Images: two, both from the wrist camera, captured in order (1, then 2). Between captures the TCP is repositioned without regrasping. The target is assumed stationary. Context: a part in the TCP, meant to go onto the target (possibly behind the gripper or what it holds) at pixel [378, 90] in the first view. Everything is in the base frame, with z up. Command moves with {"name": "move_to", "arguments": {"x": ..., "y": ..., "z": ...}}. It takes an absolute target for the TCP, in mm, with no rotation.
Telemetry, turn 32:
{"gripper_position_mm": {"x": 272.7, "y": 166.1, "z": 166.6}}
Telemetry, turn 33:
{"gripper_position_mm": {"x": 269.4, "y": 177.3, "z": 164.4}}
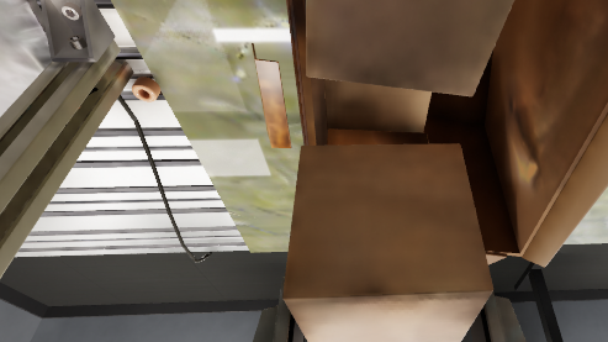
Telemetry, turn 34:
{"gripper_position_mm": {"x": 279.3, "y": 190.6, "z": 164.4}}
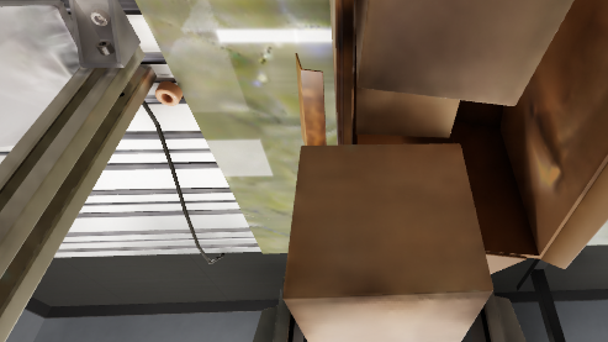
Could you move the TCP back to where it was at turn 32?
{"name": "move_to", "arguments": {"x": 272.7, "y": 166.1, "z": 166.6}}
